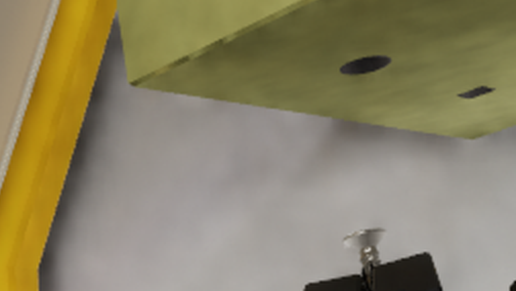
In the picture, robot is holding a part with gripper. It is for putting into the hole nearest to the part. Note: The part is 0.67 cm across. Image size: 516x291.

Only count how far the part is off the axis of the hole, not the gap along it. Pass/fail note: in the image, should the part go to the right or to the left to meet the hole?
To the right

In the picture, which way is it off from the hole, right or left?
left

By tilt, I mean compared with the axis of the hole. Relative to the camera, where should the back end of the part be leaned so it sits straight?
Away from the camera

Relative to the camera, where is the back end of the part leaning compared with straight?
Toward the camera

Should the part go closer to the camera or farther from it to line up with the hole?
Farther

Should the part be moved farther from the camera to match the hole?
Yes

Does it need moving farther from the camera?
Yes.
